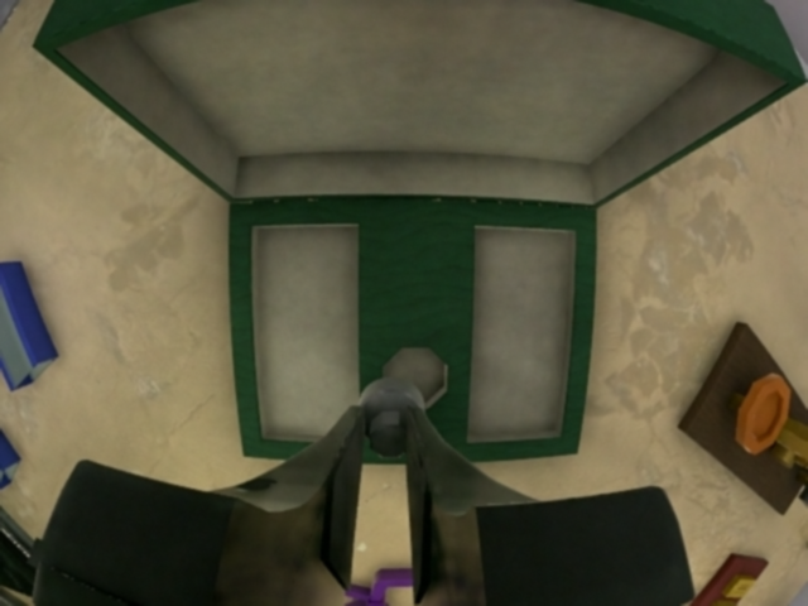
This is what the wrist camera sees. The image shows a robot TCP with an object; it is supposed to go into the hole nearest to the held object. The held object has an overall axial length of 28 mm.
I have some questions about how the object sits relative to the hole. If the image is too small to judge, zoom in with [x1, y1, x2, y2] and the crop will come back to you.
[330, 300, 510, 480]
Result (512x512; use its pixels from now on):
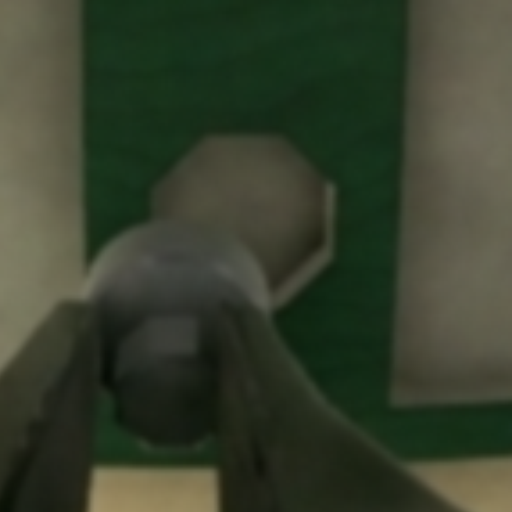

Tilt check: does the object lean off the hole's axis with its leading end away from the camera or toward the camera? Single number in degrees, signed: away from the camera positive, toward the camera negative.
-7.2

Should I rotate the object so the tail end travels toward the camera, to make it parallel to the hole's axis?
yes

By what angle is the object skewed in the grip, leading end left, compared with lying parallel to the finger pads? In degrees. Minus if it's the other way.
0.9

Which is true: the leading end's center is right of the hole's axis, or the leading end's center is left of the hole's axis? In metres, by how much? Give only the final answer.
left, 0.0109 m

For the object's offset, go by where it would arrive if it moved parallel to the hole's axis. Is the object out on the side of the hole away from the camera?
Yes

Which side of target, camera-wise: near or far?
Far.
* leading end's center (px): (176, 299)
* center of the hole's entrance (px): (243, 226)
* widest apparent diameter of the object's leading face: 183 px
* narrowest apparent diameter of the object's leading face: 160 px
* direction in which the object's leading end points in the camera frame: [-0.01, -0.23, 0.97]
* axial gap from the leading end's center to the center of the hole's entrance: 0.0212 m
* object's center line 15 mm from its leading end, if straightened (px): (175, 340)
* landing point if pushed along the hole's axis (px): (176, 252)
